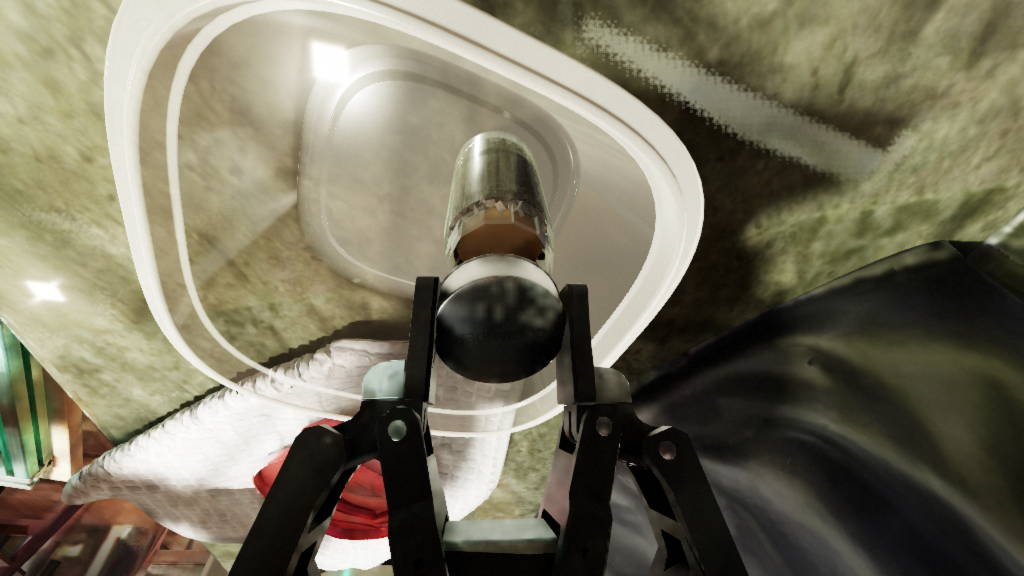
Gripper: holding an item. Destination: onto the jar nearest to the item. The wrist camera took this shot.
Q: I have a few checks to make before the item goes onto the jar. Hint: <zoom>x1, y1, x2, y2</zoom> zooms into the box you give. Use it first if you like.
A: <zoom>370, 190, 620, 440</zoom>
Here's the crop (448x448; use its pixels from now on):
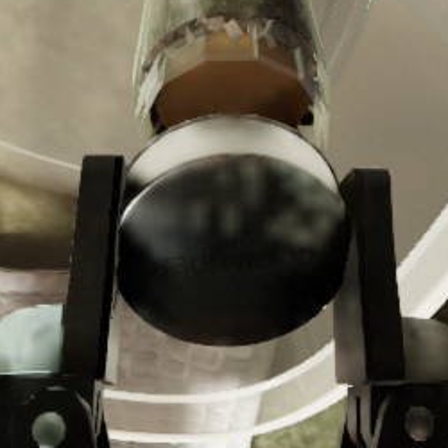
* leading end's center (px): (228, 215)
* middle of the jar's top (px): (233, 137)
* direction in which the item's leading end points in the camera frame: [-0.08, -0.51, 0.86]
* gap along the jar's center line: 7.9 mm
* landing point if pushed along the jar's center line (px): (228, 188)
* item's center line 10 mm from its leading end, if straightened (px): (230, 251)
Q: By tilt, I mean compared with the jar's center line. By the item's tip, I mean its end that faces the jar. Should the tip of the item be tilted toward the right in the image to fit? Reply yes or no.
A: yes
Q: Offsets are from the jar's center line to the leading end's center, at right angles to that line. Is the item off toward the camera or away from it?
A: away
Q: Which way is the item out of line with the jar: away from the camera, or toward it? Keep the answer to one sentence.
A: It is out of line away from the camera.
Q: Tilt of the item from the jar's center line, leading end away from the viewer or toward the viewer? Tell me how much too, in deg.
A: away, 9°
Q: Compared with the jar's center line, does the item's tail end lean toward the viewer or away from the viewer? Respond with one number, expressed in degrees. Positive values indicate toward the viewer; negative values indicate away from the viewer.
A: 9
